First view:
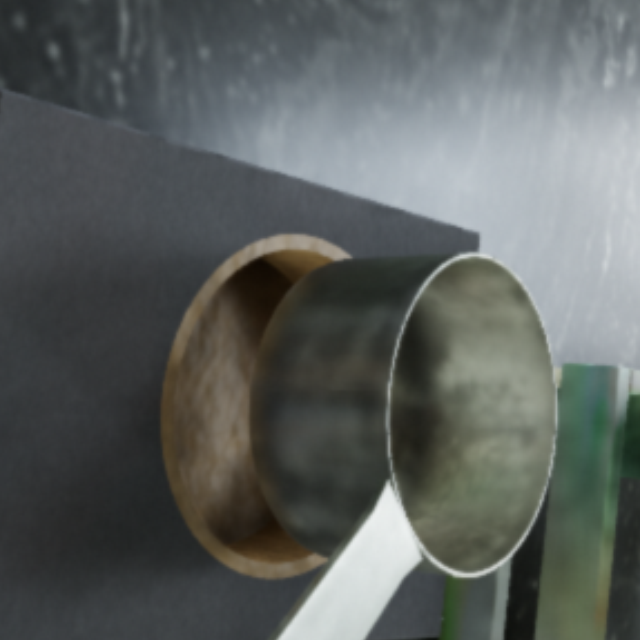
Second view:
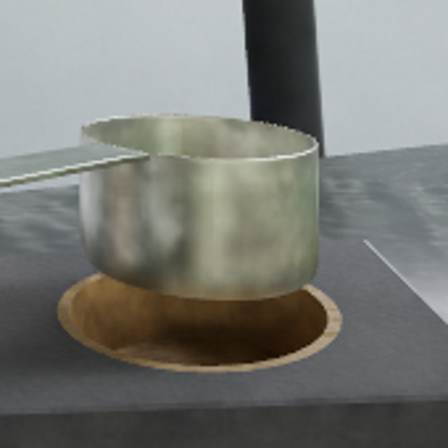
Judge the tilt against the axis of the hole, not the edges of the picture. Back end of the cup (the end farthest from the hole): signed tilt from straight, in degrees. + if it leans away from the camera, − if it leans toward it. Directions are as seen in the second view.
4°
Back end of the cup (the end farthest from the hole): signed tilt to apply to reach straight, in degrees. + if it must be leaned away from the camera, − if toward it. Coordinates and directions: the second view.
-4°
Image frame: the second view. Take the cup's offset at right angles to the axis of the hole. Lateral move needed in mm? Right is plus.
-1 mm
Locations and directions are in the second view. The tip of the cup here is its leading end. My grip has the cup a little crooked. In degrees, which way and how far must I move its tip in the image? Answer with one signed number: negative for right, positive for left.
-4°
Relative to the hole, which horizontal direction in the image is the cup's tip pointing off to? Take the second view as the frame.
Left
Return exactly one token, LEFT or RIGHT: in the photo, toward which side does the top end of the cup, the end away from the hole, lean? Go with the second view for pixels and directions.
RIGHT
